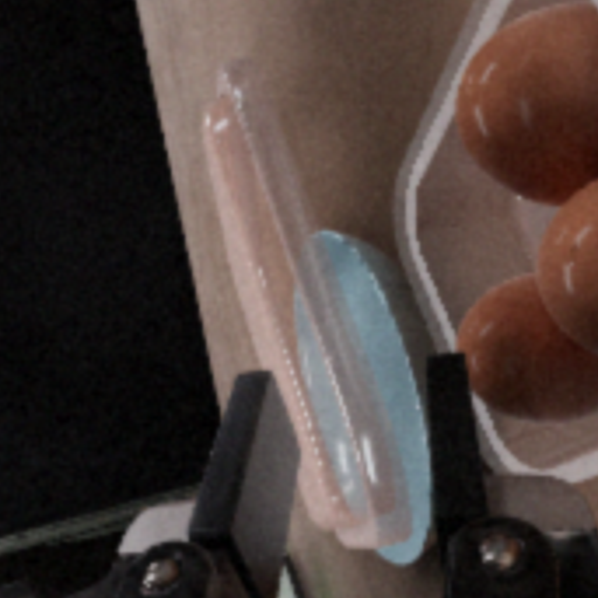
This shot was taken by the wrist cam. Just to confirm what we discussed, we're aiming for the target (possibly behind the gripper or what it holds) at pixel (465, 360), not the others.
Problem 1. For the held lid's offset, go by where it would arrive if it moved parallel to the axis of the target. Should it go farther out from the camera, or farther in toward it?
Farther in toward the camera, 8.3 mm.
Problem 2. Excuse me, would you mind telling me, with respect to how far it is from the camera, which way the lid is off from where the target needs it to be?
Too far from the camera
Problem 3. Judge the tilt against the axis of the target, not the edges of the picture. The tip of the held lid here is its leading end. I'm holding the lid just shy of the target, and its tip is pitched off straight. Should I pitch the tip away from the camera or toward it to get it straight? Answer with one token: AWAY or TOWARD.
AWAY
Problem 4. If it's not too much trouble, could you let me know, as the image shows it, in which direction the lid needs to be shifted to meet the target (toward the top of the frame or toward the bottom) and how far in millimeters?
Toward the bottom of the frame, 14.8 mm
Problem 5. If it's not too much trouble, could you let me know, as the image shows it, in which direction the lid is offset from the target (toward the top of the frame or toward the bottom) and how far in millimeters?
Toward the top of the frame, 14.8 mm
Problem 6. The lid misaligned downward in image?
No
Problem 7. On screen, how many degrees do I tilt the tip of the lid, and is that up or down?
4°, down
